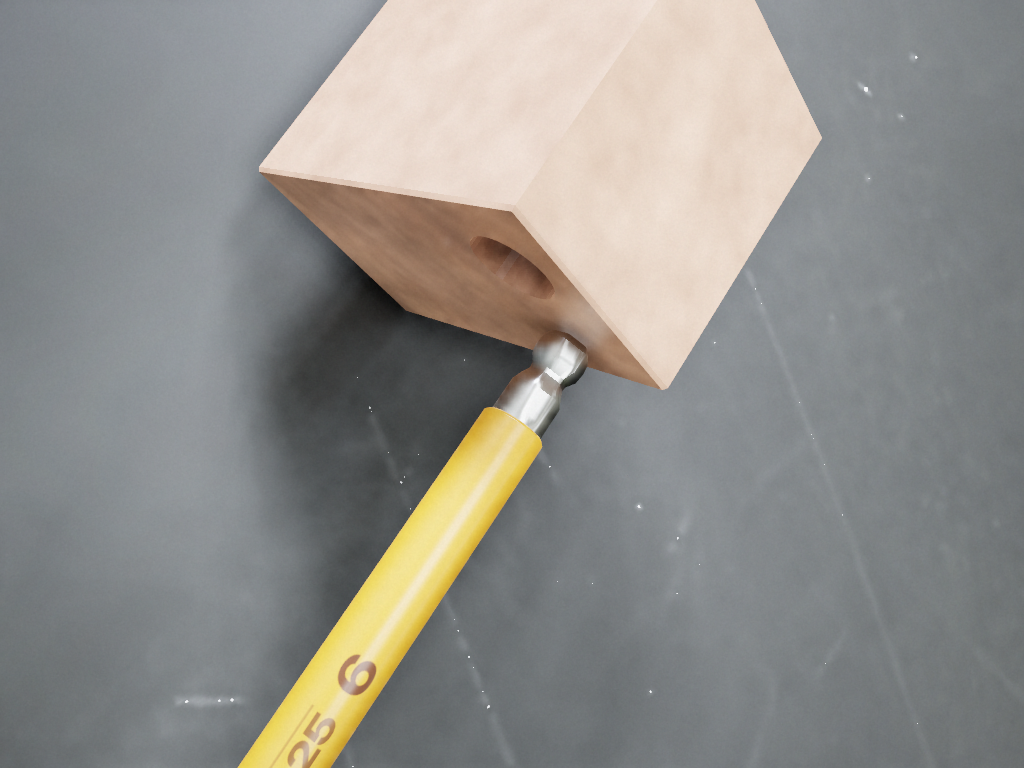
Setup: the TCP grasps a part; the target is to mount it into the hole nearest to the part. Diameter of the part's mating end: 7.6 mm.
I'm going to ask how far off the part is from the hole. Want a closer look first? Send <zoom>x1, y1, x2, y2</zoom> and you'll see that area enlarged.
<zoom>380, 130, 800, 550</zoom>
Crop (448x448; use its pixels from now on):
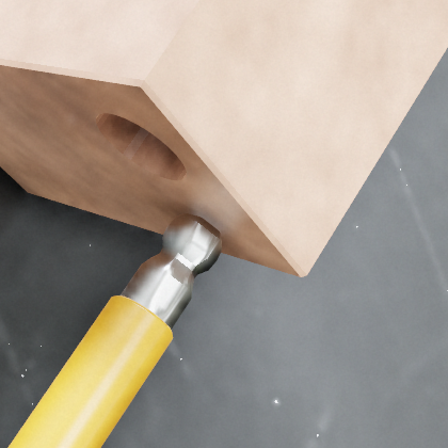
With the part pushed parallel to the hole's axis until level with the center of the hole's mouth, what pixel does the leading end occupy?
[207, 221]
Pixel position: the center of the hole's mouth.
[140, 147]
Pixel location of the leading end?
[203, 226]
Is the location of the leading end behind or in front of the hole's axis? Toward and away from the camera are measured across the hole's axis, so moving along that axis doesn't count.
Behind
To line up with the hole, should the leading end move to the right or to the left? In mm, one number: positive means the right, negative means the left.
-10
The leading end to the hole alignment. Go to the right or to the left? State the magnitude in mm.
Left, 10 mm
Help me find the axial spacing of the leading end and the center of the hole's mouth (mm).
1 mm
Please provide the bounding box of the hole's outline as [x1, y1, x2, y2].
[95, 113, 186, 180]
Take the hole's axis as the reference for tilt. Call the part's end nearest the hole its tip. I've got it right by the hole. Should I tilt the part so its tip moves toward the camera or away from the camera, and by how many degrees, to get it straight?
Tip toward the camera, 2°
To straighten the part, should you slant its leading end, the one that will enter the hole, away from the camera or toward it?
toward
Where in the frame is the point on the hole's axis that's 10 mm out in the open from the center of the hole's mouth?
[84, 230]
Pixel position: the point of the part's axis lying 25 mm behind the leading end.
[69, 424]
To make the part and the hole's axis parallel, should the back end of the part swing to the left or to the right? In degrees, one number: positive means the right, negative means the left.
1
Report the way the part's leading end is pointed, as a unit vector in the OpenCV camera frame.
[0.55, -0.80, 0.25]
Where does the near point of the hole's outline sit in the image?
[148, 131]
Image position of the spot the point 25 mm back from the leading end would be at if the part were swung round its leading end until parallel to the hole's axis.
[73, 427]
